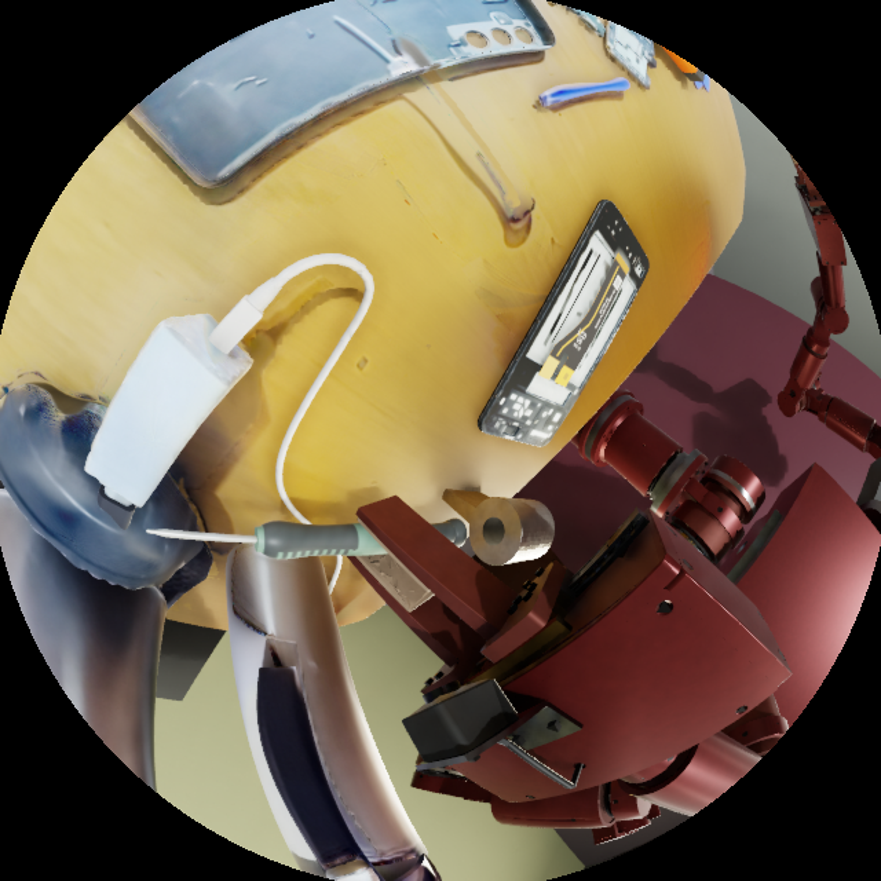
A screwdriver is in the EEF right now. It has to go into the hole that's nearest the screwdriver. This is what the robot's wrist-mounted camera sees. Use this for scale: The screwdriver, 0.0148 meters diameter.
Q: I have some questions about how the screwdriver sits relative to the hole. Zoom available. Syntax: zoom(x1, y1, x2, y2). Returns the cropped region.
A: zoom(410, 420, 550, 560)
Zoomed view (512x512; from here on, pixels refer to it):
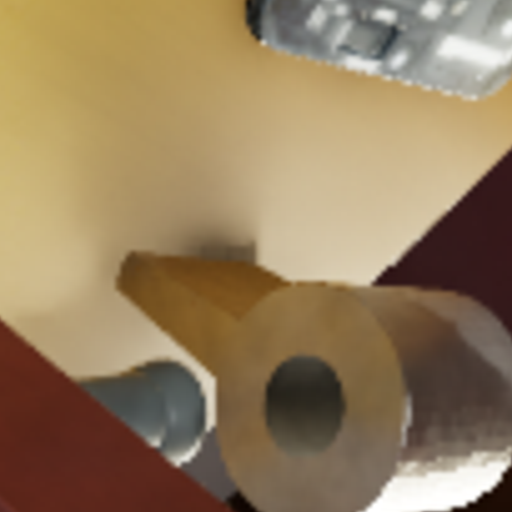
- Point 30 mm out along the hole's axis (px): (160, 410)
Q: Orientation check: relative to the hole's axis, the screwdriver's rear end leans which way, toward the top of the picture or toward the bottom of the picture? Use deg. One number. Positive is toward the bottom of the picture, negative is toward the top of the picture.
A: 3
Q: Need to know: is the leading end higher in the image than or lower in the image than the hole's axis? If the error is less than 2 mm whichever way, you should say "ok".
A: ok
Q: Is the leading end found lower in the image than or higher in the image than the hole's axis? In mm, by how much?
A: 0 mm
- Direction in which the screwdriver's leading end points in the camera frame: [0.72, 0.14, 0.68]
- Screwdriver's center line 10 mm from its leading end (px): (126, 415)
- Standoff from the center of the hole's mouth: 27 mm
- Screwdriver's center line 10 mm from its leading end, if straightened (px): (123, 411)
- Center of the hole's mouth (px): (303, 406)
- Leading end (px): (177, 410)
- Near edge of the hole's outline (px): (344, 404)
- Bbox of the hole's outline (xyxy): [264, 354, 344, 458]
